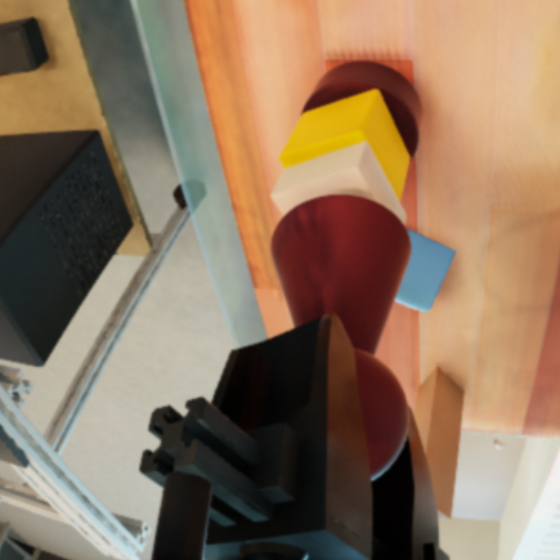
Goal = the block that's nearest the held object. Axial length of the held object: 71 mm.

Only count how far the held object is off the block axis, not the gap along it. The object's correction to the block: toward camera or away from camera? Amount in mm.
Toward camera, 5 mm.
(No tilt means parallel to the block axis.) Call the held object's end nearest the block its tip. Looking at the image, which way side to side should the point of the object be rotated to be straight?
Right
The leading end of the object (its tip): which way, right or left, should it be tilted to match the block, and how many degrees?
Right, 10.8°
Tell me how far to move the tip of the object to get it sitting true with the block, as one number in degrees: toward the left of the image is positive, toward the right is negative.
-10.8°
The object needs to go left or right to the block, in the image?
Left
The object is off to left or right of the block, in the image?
Right
